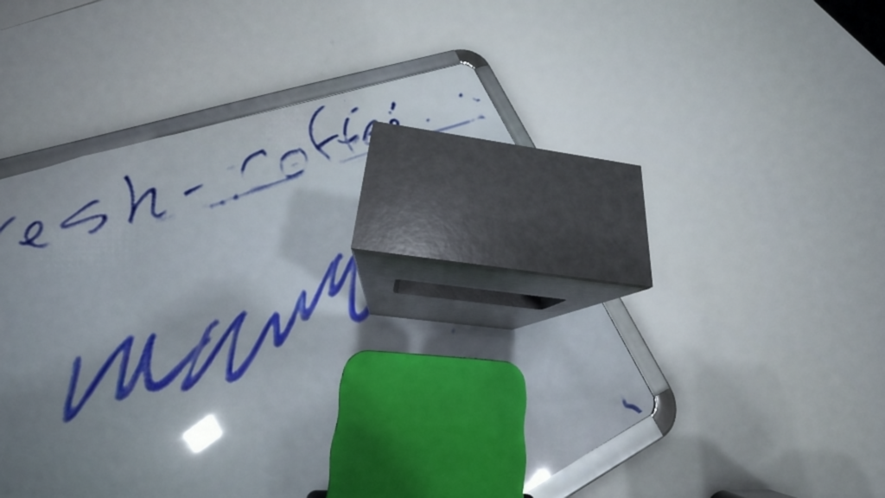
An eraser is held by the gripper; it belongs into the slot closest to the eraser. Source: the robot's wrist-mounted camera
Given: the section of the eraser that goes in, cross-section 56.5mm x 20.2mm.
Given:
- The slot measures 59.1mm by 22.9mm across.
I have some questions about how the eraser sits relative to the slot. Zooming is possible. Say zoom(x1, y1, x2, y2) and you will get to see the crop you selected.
zoom(170, 68, 600, 498)
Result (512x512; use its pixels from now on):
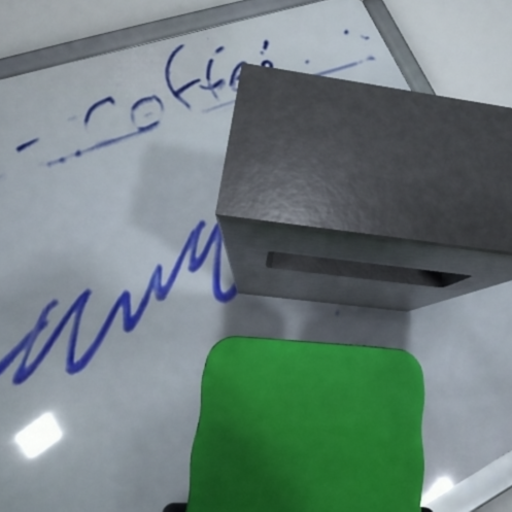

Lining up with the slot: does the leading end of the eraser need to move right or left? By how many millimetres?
right, 12 mm

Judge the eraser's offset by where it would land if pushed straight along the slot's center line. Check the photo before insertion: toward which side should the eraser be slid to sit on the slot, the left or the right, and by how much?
The right, 12 mm

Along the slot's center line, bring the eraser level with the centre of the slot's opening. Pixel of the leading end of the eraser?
(322, 264)

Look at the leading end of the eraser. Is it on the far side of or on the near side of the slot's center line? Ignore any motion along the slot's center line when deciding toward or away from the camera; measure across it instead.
near side

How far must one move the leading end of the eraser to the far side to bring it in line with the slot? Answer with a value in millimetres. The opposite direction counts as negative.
5

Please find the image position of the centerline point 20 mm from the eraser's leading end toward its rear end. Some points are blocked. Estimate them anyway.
(310, 420)

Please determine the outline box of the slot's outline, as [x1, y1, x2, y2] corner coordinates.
[265, 250, 475, 287]

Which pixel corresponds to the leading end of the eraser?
(315, 341)

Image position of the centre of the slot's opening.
(364, 271)

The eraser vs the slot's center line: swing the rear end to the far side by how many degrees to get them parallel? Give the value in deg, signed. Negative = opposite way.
-1

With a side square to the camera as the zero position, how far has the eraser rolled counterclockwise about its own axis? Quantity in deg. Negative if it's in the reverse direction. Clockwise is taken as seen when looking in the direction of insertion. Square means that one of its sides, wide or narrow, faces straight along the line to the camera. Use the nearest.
-7

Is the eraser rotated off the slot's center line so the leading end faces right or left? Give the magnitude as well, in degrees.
left, 1°
